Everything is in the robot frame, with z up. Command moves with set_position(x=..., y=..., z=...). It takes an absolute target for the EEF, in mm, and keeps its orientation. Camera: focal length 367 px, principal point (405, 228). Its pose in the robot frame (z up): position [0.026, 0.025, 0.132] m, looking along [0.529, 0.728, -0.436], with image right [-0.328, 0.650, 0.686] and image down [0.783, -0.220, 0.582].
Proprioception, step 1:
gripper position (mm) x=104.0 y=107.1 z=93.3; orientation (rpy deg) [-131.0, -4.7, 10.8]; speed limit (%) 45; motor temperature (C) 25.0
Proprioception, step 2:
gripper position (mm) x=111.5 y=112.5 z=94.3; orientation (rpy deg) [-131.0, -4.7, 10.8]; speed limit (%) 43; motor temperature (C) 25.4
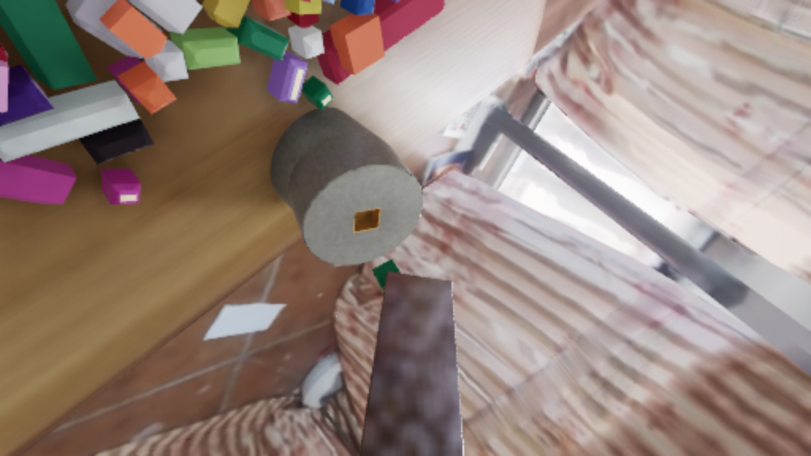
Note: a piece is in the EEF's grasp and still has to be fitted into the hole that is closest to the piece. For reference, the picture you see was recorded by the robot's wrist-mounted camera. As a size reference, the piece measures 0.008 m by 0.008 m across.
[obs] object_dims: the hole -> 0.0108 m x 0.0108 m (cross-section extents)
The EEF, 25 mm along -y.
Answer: set_position(x=111.5, y=87.5, z=94.3)

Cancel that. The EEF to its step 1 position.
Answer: set_position(x=104.0, y=107.1, z=93.3)
